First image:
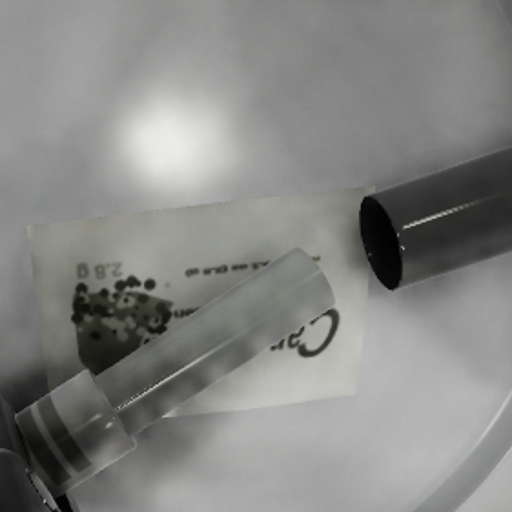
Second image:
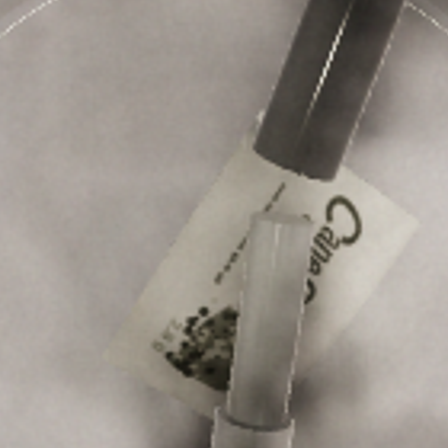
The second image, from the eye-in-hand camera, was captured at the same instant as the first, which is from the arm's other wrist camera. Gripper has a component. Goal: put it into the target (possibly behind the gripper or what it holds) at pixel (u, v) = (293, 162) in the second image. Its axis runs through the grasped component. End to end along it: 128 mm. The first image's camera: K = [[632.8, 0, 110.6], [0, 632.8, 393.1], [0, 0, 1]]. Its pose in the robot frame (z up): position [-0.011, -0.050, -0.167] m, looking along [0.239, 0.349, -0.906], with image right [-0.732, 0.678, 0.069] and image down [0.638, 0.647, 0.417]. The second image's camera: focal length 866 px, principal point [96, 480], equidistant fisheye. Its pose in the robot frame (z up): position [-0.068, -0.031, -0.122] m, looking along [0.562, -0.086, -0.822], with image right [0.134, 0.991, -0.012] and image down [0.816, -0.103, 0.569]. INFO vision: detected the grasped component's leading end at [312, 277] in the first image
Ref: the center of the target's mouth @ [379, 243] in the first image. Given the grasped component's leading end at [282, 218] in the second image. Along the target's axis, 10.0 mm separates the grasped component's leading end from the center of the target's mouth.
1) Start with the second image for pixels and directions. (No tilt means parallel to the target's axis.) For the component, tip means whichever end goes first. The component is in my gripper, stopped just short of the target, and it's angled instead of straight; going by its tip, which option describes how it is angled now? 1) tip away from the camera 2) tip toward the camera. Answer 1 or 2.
1

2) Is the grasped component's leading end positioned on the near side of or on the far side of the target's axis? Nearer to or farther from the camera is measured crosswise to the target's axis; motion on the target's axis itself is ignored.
far side

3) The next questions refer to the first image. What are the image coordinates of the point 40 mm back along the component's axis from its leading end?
[91, 420]

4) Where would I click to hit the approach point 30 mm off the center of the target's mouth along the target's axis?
[183, 310]

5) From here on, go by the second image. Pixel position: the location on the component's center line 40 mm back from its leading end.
[252, 434]

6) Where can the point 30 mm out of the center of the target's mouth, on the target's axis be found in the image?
[230, 319]

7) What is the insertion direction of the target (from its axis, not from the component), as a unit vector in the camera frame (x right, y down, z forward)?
[0.27, -0.76, -0.59]

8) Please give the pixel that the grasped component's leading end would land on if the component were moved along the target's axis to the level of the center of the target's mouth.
[304, 164]

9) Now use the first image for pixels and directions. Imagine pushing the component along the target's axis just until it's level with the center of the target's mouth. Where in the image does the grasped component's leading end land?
[378, 255]

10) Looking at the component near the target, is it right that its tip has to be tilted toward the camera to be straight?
Yes

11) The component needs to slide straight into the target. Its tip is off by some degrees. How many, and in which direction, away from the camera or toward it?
4 degrees, away from the camera.
